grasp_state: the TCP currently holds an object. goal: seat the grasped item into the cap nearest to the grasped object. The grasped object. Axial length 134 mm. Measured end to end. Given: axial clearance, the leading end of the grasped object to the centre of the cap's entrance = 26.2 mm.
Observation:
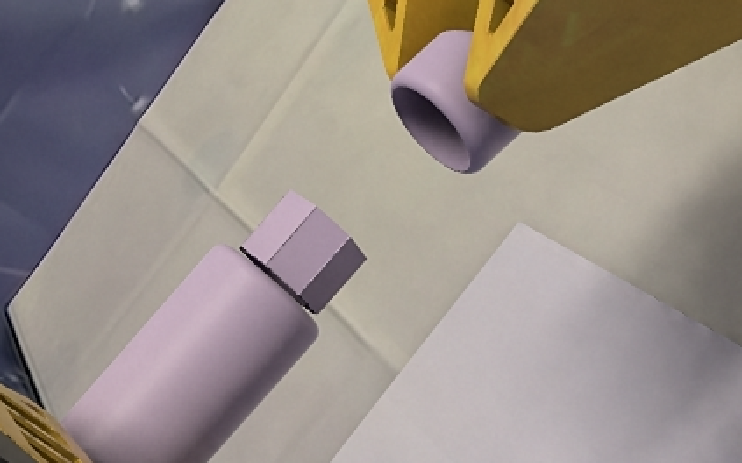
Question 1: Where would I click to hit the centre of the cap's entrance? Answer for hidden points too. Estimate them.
(430, 129)

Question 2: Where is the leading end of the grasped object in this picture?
(325, 225)

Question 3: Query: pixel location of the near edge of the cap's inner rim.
(445, 115)

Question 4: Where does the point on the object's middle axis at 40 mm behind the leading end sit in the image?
(155, 418)

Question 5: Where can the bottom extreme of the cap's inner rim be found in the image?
(467, 170)

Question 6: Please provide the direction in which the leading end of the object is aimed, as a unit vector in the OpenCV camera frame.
[0.66, -0.75, -0.04]

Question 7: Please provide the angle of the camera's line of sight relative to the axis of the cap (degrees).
71 degrees

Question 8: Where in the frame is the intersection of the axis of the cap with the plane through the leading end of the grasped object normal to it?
(316, 235)

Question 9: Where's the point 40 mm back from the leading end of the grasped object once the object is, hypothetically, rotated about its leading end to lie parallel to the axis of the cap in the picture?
(136, 400)

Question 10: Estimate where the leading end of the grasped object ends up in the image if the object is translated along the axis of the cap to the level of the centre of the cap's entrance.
(451, 110)

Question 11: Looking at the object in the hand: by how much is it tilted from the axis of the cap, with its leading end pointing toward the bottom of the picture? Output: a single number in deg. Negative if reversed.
-6

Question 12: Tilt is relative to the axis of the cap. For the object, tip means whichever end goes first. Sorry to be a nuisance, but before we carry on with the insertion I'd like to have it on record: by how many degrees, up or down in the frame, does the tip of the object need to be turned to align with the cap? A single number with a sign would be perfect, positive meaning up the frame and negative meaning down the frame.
-6°

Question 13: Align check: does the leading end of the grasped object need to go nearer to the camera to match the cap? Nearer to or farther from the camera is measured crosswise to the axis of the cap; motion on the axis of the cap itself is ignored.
no

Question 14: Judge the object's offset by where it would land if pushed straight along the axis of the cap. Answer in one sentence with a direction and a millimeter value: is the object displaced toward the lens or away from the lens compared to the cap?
It is displaced 12.2 mm toward the lens.

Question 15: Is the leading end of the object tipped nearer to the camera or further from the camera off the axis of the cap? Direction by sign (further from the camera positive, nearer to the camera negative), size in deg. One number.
-1

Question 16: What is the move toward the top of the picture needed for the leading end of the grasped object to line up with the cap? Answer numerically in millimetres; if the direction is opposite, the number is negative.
0.0

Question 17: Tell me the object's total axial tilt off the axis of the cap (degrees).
6 degrees
